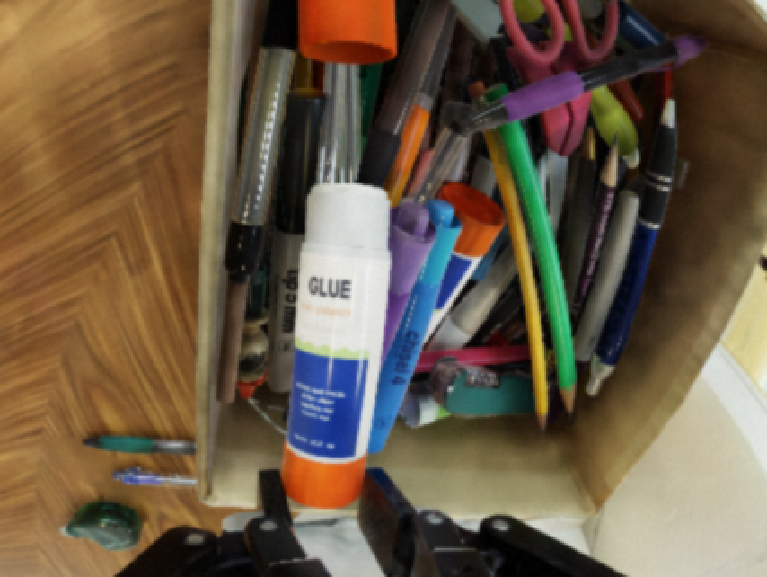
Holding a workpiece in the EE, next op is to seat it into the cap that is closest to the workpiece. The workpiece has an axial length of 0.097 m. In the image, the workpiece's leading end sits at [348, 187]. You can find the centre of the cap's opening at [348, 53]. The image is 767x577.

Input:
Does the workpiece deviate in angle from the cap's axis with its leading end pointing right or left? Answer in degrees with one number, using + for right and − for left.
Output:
0.0

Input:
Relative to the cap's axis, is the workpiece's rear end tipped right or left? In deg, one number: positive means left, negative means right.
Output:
0.0

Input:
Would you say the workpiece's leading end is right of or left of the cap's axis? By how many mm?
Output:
0 mm

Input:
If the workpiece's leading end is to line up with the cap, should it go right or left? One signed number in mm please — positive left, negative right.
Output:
0

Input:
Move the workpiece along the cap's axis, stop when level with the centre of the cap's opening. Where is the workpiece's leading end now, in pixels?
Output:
[347, 53]

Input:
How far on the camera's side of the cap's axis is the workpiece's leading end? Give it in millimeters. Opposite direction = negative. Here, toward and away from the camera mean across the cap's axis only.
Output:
0

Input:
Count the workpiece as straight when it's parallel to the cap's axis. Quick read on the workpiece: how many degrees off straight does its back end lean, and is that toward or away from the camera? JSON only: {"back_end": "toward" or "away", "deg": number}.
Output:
{"back_end": "toward", "deg": 8.0}

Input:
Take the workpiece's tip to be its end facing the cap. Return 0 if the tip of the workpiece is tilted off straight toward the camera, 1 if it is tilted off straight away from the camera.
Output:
1

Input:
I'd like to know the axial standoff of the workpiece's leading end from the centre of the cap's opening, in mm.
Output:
41 mm

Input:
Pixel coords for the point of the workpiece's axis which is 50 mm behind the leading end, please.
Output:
[340, 355]

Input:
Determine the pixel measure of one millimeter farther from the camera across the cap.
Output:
0.9
